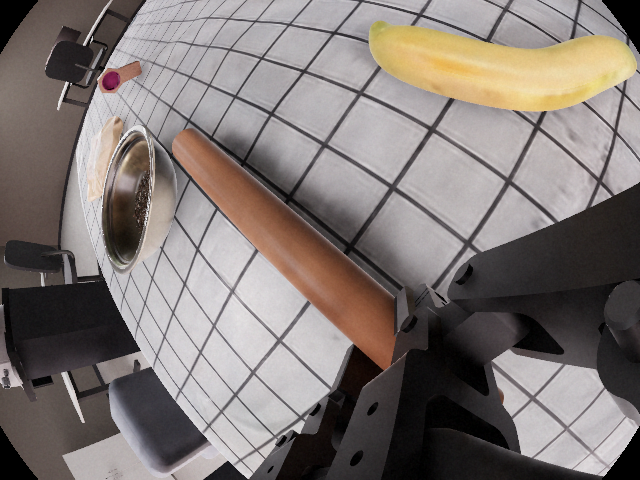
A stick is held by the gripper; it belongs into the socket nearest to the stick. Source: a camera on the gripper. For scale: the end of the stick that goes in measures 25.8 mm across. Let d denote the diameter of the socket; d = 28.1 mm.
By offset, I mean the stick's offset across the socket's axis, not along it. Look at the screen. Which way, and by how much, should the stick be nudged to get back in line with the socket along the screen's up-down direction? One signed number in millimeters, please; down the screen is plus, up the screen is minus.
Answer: -25.9 mm
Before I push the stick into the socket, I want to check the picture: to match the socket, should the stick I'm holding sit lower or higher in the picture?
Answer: higher
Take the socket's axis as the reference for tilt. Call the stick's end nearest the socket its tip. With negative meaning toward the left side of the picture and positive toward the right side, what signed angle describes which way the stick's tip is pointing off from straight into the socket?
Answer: +4°
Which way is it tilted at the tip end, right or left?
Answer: right
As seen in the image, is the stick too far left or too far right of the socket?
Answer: Too far right
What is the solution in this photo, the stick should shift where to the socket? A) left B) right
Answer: A
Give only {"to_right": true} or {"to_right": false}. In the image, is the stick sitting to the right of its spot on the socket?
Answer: {"to_right": true}
